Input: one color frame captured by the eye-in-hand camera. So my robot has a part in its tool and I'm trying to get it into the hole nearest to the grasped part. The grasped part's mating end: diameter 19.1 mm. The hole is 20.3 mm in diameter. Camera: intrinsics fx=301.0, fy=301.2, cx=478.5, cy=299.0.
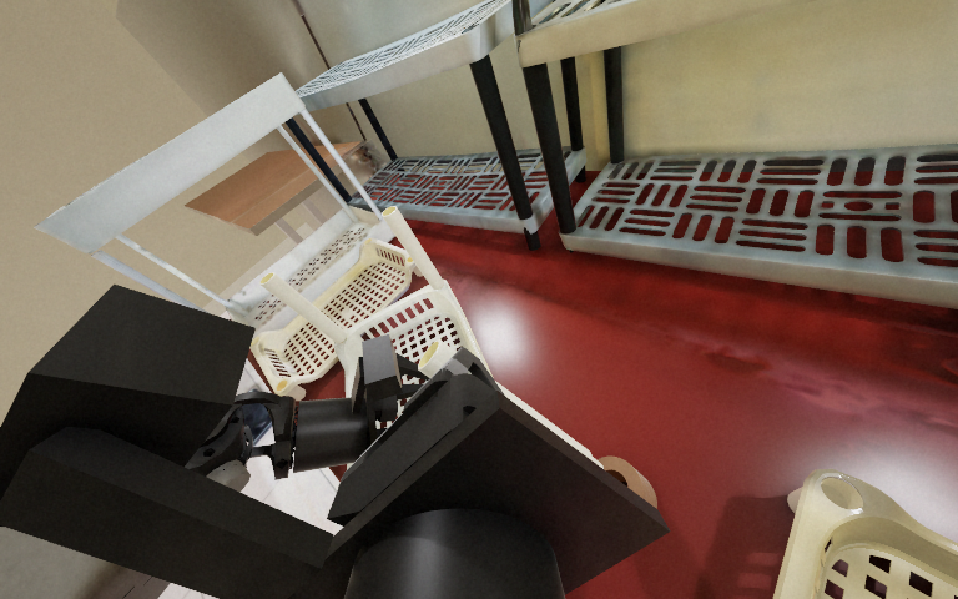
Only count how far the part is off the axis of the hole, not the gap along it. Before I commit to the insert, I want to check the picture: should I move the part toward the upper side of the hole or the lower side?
Move it toward the lower side in the picture.
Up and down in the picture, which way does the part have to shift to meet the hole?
Down
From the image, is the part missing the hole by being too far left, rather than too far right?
Yes
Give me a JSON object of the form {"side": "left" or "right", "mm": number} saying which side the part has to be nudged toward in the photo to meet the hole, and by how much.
{"side": "right", "mm": 2}
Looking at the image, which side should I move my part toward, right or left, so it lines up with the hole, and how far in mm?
Right, 2 mm
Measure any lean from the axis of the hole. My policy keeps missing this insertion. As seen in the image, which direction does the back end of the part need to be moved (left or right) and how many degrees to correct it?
Right, 13 degrees
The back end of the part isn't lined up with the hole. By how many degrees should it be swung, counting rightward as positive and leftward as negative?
+13°
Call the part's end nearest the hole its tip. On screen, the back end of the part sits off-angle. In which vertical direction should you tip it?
Down
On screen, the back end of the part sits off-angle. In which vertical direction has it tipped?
Up
